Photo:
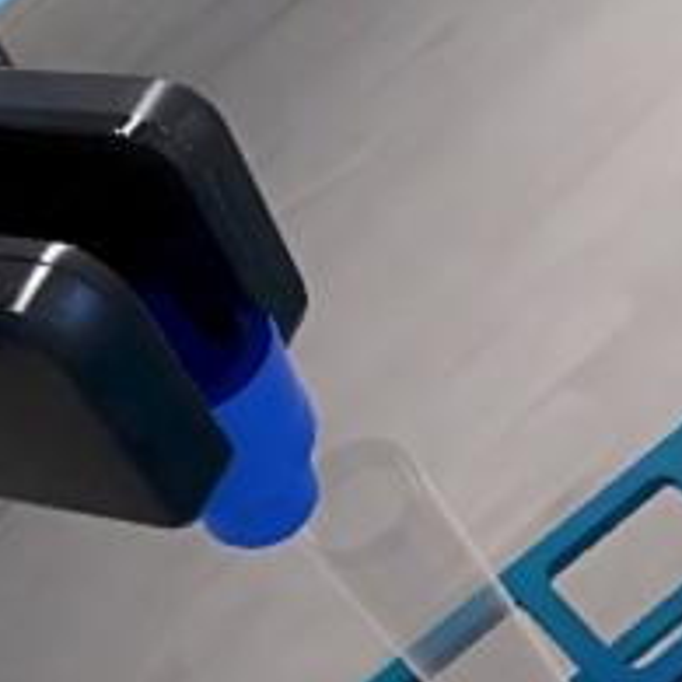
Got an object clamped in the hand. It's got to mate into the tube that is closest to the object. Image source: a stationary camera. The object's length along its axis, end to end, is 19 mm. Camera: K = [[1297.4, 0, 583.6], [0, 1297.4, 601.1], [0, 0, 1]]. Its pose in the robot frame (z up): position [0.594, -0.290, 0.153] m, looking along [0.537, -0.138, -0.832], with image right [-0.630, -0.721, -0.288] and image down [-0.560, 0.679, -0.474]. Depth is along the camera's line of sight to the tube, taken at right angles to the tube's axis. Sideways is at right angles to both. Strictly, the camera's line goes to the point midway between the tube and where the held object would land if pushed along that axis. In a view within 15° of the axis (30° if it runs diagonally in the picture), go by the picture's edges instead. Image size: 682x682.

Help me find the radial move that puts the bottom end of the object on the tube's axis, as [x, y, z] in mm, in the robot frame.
[-4.6, -5.6, 0.0]
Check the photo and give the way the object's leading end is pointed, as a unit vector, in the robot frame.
[0.11, 0.16, -0.98]
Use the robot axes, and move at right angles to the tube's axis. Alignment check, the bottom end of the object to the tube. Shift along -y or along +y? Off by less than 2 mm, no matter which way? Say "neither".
-y
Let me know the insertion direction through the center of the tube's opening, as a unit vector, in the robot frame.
[0.00, 0.00, -1.00]
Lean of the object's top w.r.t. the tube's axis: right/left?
Right
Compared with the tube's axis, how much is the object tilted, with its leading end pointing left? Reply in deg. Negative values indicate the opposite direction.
+10
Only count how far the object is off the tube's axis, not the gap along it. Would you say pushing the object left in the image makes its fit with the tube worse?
Yes
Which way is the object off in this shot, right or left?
It's off to the left.
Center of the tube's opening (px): (353, 498)
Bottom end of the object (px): (262, 503)
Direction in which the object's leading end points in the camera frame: [0.09, 0.51, 0.85]
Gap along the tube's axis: 1.7 mm
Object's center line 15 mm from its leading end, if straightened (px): (160, 392)
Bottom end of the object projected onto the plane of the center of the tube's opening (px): (272, 514)
